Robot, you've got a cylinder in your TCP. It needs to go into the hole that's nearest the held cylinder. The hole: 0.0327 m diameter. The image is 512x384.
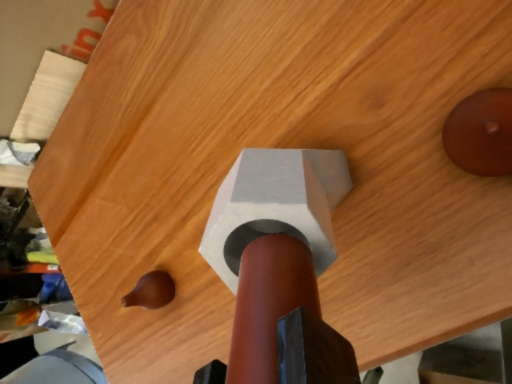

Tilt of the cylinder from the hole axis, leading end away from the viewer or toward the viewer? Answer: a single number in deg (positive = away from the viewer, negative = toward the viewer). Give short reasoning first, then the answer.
Leading end at [277, 262]
30 mm back along its center line: [277, 332]
If it were straight, that would be at [275, 332]
The difference has a component of 0.2 px toward the viewer
At about 2.19 px/mm, that's 0.2 / 2.19 = 0.1 mm
Its back end leans asin(0.1 / 30) = 0° that way
Answer: 0

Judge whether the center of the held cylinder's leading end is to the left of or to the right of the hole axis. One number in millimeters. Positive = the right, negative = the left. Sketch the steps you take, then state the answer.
Leading end at [277, 262], hole at [267, 255]
Gap along the axis ≈ 0.8 mm
Pushed straight in, it lands at [277, 260]
Its miss has a component of 10.3 px to the right
Scale that way ≈ 2.71 px/mm
Offset = 10.3 / 2.71 = 3.8 mm
Answer: 3.8

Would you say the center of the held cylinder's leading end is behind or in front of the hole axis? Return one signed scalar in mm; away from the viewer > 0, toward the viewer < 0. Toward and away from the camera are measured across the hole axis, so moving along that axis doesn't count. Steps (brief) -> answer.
Leading end at [277, 262], hole at [267, 255]
Gap along the axis ≈ 0.8 mm
Pushed straight in, it lands at [277, 260]
Its miss has a component of 5.0 px away from the viewer
Scale that way ≈ 2.05 px/mm
Offset = 5.0 / 2.05 = 2.4 mm
Answer: 2.4
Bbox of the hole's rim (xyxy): [223, 219, 311, 286]
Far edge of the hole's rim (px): [266, 286]
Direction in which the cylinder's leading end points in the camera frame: [0.05, -0.51, 0.86]
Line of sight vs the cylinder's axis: 42°
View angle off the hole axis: 42°
